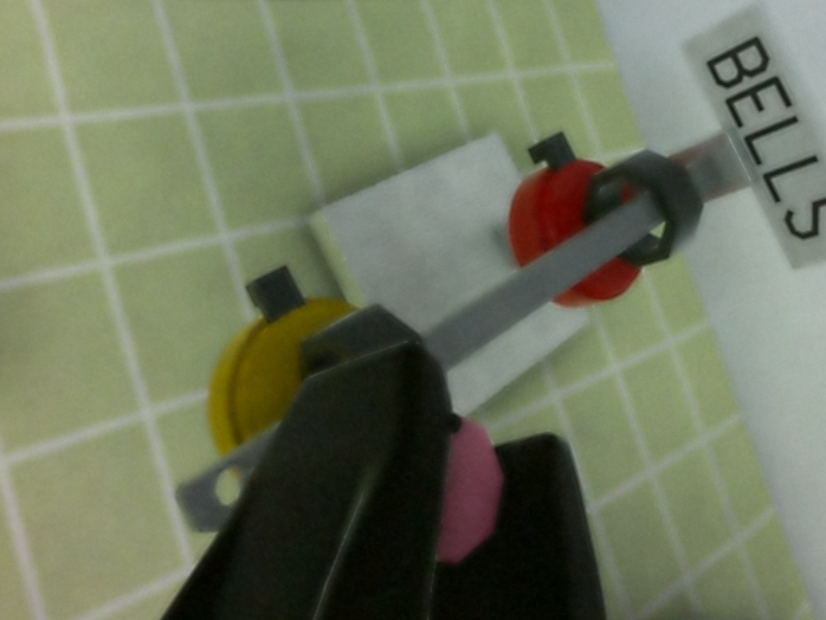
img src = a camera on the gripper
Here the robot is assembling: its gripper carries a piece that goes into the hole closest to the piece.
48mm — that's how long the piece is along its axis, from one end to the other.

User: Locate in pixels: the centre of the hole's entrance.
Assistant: (236, 486)

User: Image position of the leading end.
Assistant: (243, 482)

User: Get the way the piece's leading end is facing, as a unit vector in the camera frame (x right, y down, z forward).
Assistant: [-0.67, 0.24, 0.70]

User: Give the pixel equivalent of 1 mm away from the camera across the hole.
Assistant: 5.8

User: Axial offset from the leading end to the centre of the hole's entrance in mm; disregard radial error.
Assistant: 13 mm

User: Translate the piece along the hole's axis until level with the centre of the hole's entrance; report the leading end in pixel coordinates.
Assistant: (215, 483)

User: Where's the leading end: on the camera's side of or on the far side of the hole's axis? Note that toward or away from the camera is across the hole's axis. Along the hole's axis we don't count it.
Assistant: Camera's side

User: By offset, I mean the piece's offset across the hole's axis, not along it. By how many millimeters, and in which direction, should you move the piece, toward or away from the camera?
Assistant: 4 mm away from the camera

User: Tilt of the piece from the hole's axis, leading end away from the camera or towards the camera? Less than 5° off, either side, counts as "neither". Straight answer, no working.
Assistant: Towards

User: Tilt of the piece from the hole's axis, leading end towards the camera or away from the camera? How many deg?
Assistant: Towards, 7°

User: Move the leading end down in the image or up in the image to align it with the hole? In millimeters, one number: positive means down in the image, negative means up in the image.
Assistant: 1
